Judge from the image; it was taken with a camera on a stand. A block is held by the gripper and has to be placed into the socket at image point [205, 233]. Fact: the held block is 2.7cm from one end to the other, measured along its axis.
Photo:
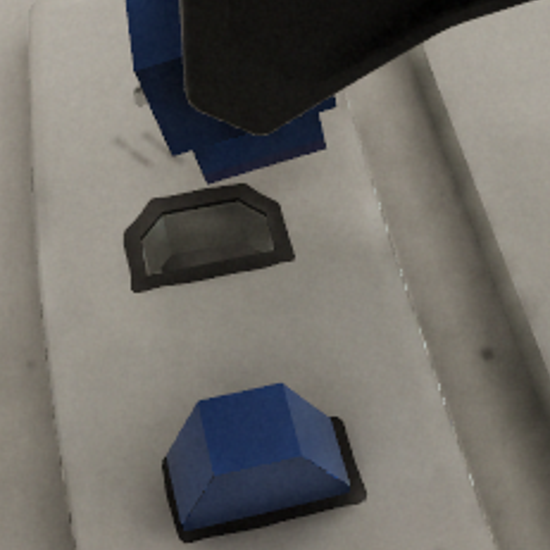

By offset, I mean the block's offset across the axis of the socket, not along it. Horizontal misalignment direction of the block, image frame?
right
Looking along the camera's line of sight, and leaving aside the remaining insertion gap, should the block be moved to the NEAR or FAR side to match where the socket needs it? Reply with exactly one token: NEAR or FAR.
NEAR
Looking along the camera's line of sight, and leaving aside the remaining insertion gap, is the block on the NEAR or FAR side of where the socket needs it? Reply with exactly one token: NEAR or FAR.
FAR
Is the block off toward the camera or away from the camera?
away from the camera
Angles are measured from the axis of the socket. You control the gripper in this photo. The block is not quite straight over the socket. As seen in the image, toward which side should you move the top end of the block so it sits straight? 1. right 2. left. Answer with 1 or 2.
1
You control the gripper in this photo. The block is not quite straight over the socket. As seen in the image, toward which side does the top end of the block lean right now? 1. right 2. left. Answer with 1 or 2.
2
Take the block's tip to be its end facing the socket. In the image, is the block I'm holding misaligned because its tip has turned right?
Yes
